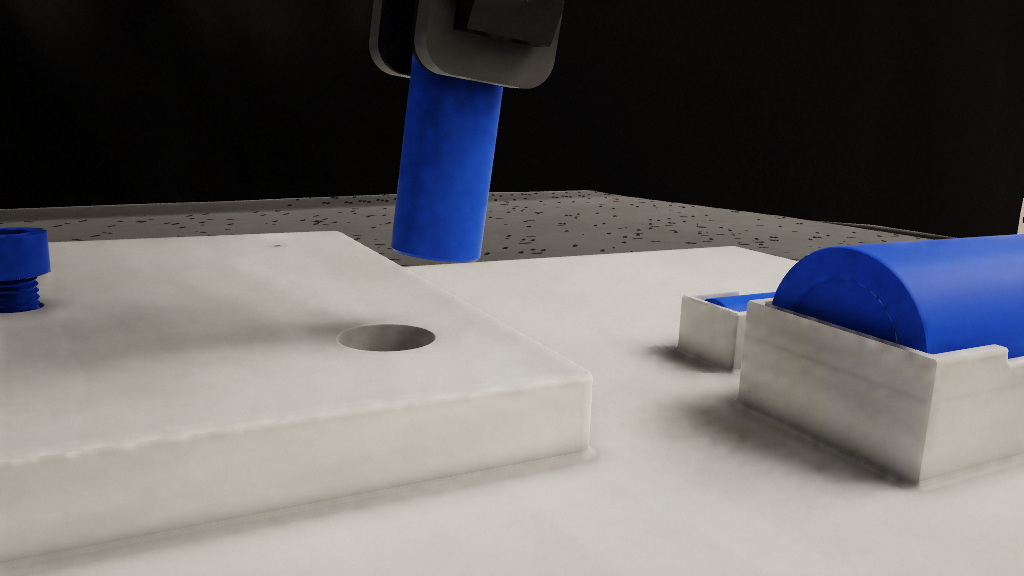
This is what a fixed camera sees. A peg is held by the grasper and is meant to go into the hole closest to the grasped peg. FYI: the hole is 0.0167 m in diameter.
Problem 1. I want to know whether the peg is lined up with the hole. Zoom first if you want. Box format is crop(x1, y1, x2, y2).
crop(220, 0, 610, 390)
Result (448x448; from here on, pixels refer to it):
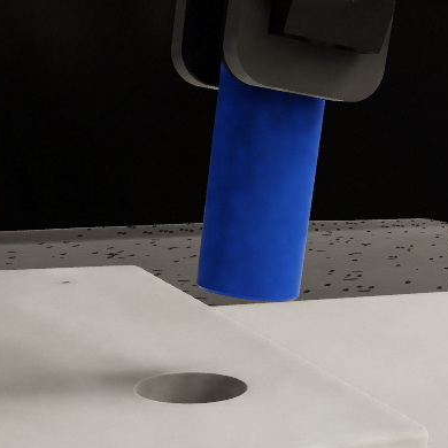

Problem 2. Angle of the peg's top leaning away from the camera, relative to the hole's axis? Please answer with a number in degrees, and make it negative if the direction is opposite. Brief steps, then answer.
If it were straight, the peg would be seen about 80° from end-on
It's seen about 82° from end-on
Its top leans 82 - 80 = 2° away from the camera, so its leading end points toward the camera
Final answer: +2

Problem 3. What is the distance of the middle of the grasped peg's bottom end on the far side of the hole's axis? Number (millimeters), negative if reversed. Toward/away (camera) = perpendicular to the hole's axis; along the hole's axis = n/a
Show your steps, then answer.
Leading end at (247, 292), hole at (191, 386)
Gap along the axis ≈ 14.3 mm
Pushed straight in, it lands at (246, 382)
Its miss has a component of 4.3 px away from the camera
Scale that way ≈ 1.81 px/mm
Offset = 4.3 / 1.81 = 2.4 mm
Final answer: +2.4

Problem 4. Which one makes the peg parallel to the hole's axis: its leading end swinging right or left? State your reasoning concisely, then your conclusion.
Leading end at (247, 292)
20 mm back along its center line: (263, 160)
If it were straight, that would be at (249, 159)
The difference has a component of 15.1 px right
At about 6.75 px/mm, that's 15.1 / 6.75 = 2.2 mm
Its top leans asin(2.2 / 20) = 6° that way, so its leading end points left
Final answer: Right

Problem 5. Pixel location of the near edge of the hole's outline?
(189, 403)

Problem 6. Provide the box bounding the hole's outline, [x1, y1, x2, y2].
[135, 371, 246, 403]

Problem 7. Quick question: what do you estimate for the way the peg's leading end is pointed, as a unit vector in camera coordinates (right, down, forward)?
[-0.14, 0.98, 0.17]

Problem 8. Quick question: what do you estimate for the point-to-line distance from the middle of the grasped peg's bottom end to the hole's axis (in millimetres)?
8.7 mm
